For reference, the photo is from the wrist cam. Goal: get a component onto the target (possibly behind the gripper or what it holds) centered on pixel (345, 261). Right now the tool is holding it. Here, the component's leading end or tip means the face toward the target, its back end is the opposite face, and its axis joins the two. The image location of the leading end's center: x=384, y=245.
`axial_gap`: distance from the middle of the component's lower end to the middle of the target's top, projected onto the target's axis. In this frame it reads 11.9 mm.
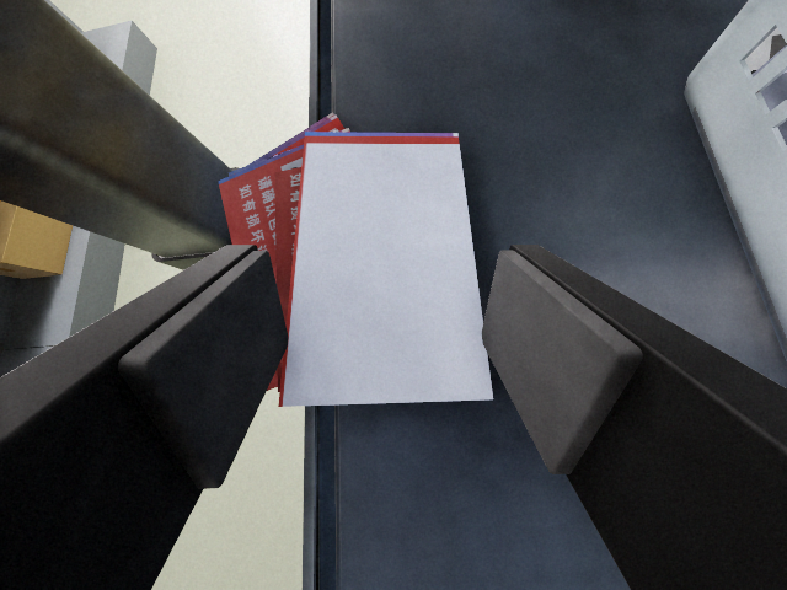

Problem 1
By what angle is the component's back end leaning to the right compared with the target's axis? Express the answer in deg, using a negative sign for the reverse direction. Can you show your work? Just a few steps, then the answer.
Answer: Leading end at x=384, y=245
10 mm back along its center line: x=384, y=227
If it were straight, that would be at x=378, y=230
The difference has a component of 6.1 px to the right
At about 3.63 px/mm, that's 6.1 / 3.63 = 1.7 mm
Its back end leans asin(1.7 / 10) = 10° that way, so its leading end points to the left
=> 10
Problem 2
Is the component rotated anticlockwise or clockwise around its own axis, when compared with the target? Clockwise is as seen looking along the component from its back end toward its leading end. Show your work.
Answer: Across its leading end, its midline runs from x=294, y=245 to x=472, y=244
Matched to the target, that would run from x=293, y=251 to x=471, y=238
So it's rolled about 4° clockwise
=> clockwise
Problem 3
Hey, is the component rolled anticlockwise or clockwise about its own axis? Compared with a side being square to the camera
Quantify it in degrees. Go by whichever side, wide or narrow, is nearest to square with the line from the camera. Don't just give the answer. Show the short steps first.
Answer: Across its leading end, its midline runs from x=294, y=245 to x=472, y=244
Square to the camera, that would run from x=294, y=244 to x=472, y=245
So it's rolled about 1° anticlockwise
=> anticlockwise, 1°
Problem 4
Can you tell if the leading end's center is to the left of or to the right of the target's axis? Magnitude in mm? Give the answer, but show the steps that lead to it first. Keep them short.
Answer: Leading end at x=384, y=245, target at x=345, y=261
Gap along the axis ≈ 11.9 mm
Pushed straight on, it lands at x=390, y=258
Its miss has a component of 44.7 px to the right
Scale that way ≈ 2.75 px/mm
Offset = 44.7 / 2.75 = 16.3 mm
=> right, 16.3 mm
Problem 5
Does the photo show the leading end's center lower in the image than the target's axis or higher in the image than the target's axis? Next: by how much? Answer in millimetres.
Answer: higher, 0.4 mm
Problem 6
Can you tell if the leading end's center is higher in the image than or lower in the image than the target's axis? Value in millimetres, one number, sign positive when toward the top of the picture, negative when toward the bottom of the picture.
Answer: 0.4
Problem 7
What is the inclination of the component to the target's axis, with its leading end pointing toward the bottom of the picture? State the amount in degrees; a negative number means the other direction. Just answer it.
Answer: 6
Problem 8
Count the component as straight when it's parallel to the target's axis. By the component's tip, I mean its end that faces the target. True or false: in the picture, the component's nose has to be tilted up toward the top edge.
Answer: True
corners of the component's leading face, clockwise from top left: x=305, y=132, x=457, y=133, x=493, y=399, x=278, y=406
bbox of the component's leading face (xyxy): [278, 132, 493, 406]
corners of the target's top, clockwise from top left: x=273, y=171, x=406, y=145, x=438, y=377, x=276, y=393
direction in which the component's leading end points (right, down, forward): [-0.03, 0.31, 0.95]
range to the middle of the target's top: 9.7 cm
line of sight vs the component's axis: 29°
